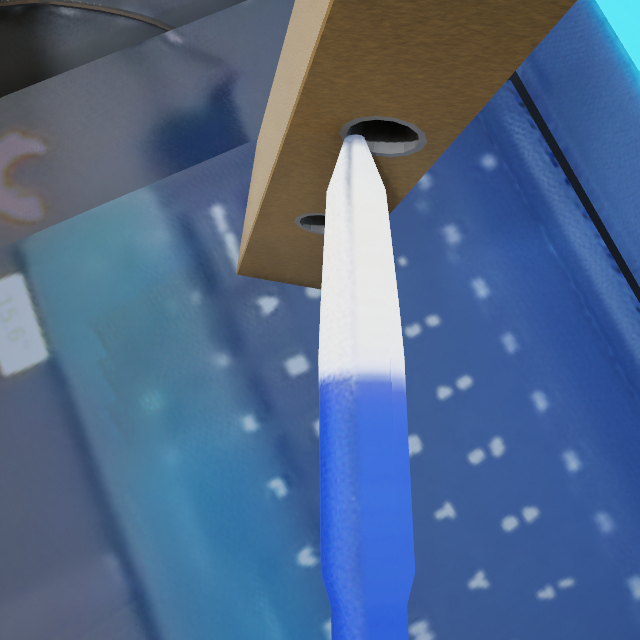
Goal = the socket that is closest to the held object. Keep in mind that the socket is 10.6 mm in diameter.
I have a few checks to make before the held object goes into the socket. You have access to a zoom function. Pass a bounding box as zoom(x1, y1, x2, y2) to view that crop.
zoom(190, 30, 530, 370)
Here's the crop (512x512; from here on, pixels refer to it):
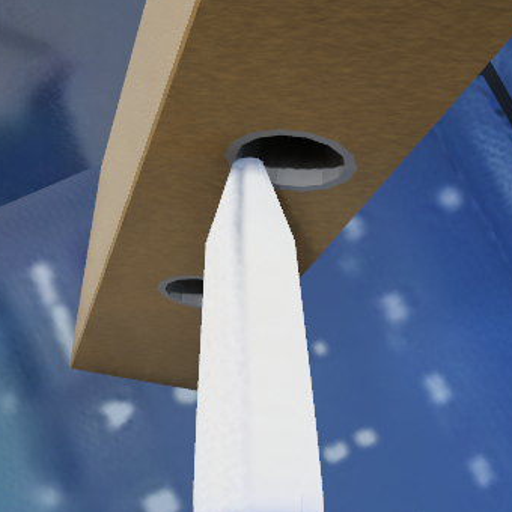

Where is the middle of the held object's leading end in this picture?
(247, 164)

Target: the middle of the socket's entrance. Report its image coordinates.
(290, 162)

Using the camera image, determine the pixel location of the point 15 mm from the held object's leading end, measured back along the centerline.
(252, 312)

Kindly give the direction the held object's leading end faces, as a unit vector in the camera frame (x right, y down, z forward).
[-0.02, -0.97, 0.23]

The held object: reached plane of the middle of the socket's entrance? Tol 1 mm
Yes

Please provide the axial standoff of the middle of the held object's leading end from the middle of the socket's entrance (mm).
0.6

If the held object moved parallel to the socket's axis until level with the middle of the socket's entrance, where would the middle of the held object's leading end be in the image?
(248, 158)

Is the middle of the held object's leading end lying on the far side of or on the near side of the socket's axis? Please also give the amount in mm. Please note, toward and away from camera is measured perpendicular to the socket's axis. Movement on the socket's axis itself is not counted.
0.3 mm to the far side

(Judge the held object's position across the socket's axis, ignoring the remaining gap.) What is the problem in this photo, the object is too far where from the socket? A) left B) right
A

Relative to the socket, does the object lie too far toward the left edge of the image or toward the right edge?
It lies too far toward the left edge.

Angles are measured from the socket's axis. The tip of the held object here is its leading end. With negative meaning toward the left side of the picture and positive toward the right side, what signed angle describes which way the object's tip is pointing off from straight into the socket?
-8°

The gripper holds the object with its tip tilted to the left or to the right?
The tip is tilted to the left.
